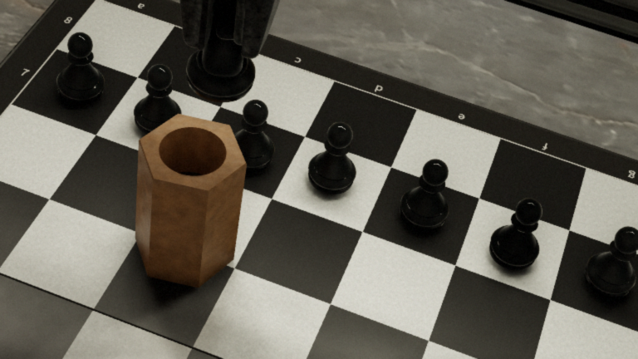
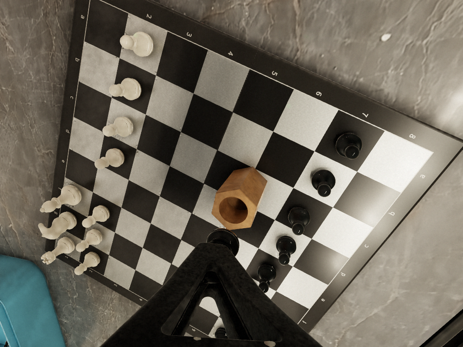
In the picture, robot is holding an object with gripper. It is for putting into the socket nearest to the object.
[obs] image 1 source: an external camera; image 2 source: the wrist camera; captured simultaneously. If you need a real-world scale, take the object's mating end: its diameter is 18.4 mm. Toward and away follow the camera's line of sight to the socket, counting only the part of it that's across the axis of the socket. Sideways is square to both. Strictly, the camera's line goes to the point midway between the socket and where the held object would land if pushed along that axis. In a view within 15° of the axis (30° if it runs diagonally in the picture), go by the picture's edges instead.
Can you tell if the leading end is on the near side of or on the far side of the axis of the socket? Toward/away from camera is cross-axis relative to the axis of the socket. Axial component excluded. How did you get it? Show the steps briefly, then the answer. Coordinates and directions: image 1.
Image 1: leading end at (219, 81), socket at (192, 151)
Image 2: leading end at (224, 241), socket at (233, 210)
Let g be the gap along the axis, d the offset away from image 1's camera, and s the offset to the right in image 1
s ≈ 5.6 mm
In image 1 it looks 19.3 mm out along the axis: 0.69 g + 0.72 d - 0.01 s = 19.3
In image 2 it looks 4.2 mm across the axis (right is positive): 0.92 d + 0.39 s = 4.2
Solving: g = 25.8 mm, d = 2.2 mm
=> Far side

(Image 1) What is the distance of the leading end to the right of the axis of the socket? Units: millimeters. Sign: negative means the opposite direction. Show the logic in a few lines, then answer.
Leading end at (219, 81), socket at (192, 151)
Gap along the axis ≈ 25.6 mm
Pushed straight in, it lands at (212, 147)
Its miss has a component of 19.7 px right
Scale that way ≈ 3.53 px/mm
Offset = 19.7 / 3.53 = 5.6 mm
=> 5.6
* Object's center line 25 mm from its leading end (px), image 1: (228, 9)
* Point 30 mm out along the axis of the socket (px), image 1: (199, 72)
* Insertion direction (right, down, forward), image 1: [-0.14, 0.67, 0.73]
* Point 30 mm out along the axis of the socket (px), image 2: (218, 236)
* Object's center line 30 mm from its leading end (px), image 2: (206, 278)
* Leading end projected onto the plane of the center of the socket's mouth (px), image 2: (236, 218)
